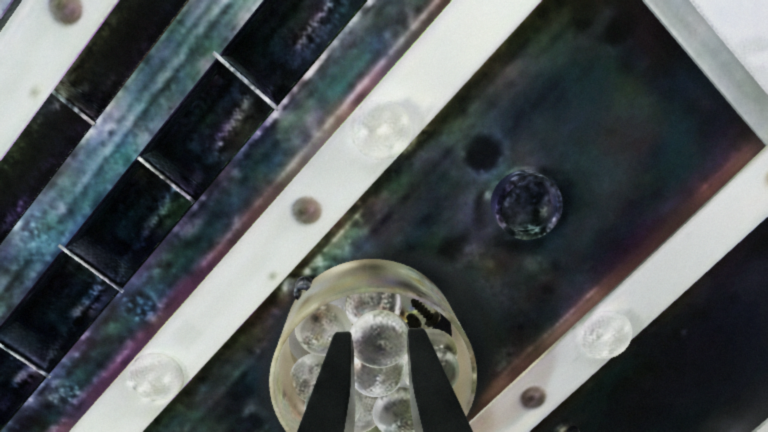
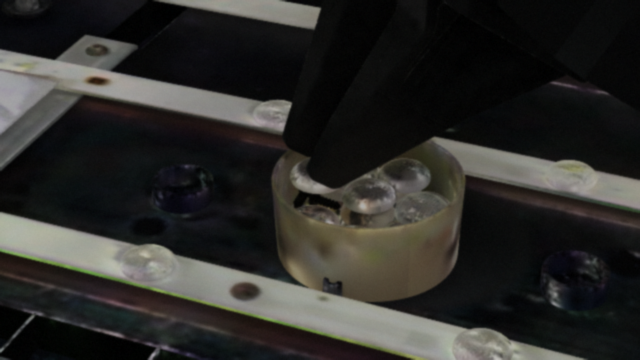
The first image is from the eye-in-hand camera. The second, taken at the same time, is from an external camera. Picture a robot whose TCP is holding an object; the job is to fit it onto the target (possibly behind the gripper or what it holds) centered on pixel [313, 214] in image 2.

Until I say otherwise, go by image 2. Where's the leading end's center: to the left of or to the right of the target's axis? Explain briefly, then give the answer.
Leading end at [318, 179], target at [313, 214]
Gap along the axis ≈ 10.6 mm
Pushed straight on, it lands at [317, 210]
Its miss has a component of 4.4 px to the right
Scale that way ≈ 3.53 px/mm
Offset = 4.4 / 3.53 = 1.2 mm
So: Right
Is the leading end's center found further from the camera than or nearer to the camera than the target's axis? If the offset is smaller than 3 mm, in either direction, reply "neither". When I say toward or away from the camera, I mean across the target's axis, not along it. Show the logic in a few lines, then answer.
Image 2: leading end at [318, 179], target at [313, 214]
Image 1: leading end at [379, 337], target at [373, 311]
Let g be the gap along the axis, d the offset away from image 2's camera, and s the offset to the right in image 2
s ≈ 1.2 mm
In image 2 it looks 9.8 mm out along the axis: 0.84 g + 0.55 d = 9.8
In image 1 it looks 1.1 mm across the axis (right is positive): 0.91 d - 0.41 s = 1.1
Solving: g = 10.5 mm, d = 1.7 mm
So: neither
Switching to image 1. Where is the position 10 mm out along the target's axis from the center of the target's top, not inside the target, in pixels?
[375, 329]
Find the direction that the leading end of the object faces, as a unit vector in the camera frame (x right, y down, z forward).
[-0.04, -0.28, 0.96]
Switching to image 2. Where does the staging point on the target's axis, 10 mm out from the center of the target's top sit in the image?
[313, 184]
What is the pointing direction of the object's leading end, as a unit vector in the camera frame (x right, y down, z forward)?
[0.00, 0.84, 0.54]
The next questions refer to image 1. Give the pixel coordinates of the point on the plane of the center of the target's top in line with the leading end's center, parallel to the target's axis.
[378, 317]
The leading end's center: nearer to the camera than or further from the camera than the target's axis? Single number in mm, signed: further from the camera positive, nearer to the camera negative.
+1.9
